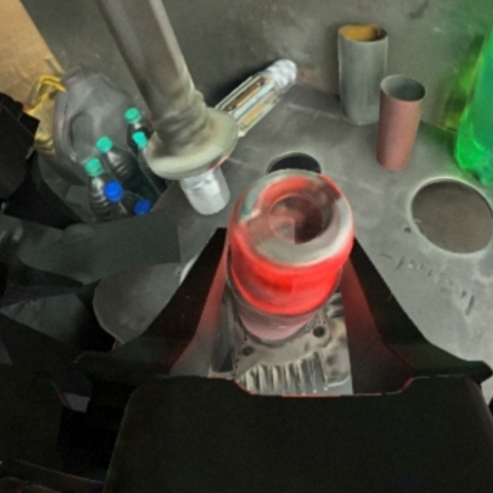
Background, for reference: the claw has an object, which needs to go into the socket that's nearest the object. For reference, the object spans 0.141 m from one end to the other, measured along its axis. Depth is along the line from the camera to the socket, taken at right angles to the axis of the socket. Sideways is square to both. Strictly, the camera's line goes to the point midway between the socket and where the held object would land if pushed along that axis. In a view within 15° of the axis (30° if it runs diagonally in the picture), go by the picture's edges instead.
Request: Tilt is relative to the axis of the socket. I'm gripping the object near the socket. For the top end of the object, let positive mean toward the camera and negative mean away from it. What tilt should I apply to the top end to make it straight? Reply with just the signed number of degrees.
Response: -12
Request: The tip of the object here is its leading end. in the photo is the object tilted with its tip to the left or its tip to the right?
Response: left
